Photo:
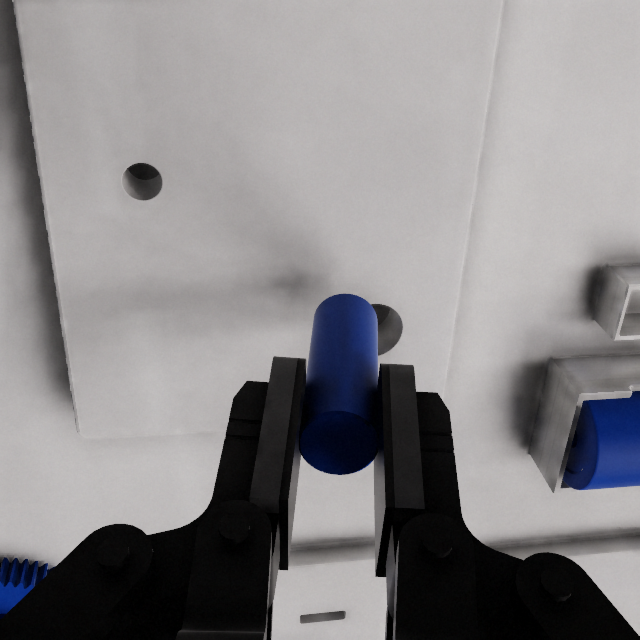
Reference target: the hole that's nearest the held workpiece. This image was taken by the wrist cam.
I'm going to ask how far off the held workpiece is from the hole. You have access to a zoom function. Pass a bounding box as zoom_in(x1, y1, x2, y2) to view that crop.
zoom_in(230, 180, 520, 470)
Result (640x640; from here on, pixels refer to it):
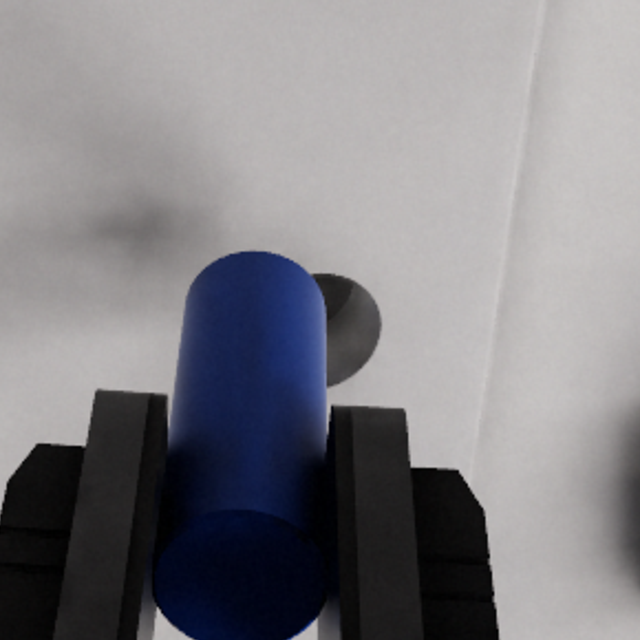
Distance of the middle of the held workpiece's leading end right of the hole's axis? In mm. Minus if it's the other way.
-5.6
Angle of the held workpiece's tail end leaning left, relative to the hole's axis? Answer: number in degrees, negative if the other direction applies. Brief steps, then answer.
Leading end at x=254, y=310
30 mm back along its center line: x=246, y=462
If it were straight, that would be at x=310, y=462
The difference has a component of 59.3 px left
At about 10.12 px/mm, that's 59.3 / 10.12 = 5.9 mm
Its tail end leans asin(5.9 / 30) = 11° that way, so its leading end points right
So: +11
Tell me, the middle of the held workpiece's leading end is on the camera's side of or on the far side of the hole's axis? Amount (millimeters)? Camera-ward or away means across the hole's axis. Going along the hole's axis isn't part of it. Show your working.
Leading end at x=254, y=310, hole at x=314, y=333
Gap along the axis ≈ 11.9 mm
Pushed straight in, it lands at x=236, y=261
Its miss has a component of 95.7 px towards the camera
Scale that way ≈ 6.94 px/mm
Offset = 95.7 / 6.94 = 13.8 mm
So: 13.8 mm to the camera's side
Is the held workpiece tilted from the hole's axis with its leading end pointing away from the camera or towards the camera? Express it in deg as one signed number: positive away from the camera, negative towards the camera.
+5
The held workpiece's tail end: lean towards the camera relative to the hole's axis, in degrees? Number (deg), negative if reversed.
+5
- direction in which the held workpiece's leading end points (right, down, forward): [0.06, -0.50, 0.87]
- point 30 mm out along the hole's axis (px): x=372, y=474
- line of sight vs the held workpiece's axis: 30°
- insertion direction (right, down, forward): [-0.15, -0.50, 0.85]
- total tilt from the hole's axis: 12°
